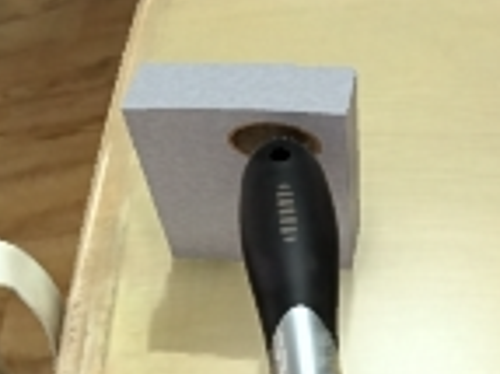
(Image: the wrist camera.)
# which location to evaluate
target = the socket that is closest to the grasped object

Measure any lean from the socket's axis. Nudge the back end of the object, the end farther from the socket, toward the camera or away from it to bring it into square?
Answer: Away from it

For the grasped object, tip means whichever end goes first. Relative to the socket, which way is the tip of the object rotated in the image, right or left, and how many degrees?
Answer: Left, 15 degrees

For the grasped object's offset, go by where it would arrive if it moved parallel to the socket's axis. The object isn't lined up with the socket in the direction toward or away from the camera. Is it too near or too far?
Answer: Too near

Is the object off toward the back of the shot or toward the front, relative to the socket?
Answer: Toward the front

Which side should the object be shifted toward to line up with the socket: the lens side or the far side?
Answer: the far side
